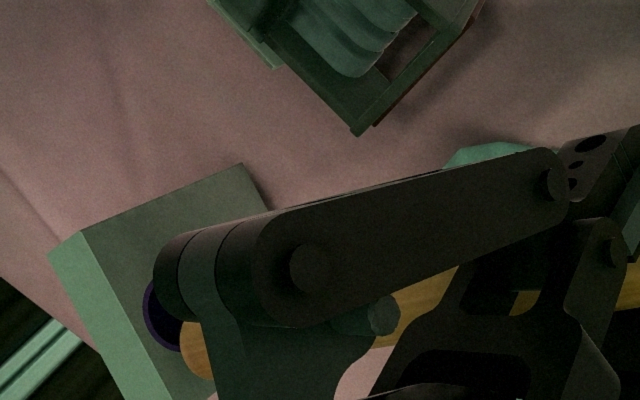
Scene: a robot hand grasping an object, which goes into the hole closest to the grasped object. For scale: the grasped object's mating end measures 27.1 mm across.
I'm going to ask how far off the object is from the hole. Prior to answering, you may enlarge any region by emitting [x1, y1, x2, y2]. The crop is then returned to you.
[70, 200, 270, 400]
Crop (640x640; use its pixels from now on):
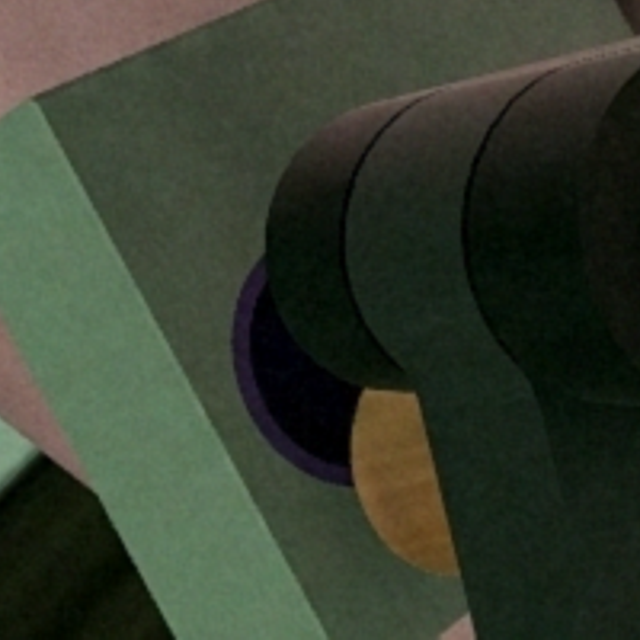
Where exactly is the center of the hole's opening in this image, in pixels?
(355, 351)
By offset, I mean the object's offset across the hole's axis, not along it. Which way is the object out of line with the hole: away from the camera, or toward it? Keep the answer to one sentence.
It is out of line toward the camera.
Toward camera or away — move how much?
3.7 mm away from the camera.
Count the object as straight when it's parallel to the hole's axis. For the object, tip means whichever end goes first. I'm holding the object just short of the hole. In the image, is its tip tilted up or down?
Up
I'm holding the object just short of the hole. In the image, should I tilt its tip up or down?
Down
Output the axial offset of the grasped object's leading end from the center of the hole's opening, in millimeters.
14.7 mm
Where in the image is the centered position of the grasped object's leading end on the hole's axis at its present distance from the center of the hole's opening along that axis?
(422, 322)
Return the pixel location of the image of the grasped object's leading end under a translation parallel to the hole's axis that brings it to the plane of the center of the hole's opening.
(370, 479)
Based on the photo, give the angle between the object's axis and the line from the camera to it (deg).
40°
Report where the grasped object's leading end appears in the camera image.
(439, 455)
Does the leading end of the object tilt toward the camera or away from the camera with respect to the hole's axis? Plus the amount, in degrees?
Toward, 4°
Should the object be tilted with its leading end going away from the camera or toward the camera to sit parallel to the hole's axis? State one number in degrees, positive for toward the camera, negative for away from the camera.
-4
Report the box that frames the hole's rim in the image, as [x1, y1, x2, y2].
[249, 238, 452, 468]
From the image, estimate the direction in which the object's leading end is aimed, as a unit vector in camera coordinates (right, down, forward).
[-0.75, 0.29, 0.60]
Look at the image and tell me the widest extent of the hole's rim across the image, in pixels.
233 px
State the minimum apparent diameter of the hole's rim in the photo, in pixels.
199 px
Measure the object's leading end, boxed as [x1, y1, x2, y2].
[342, 338, 528, 577]
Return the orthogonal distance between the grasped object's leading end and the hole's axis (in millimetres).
15.4 mm
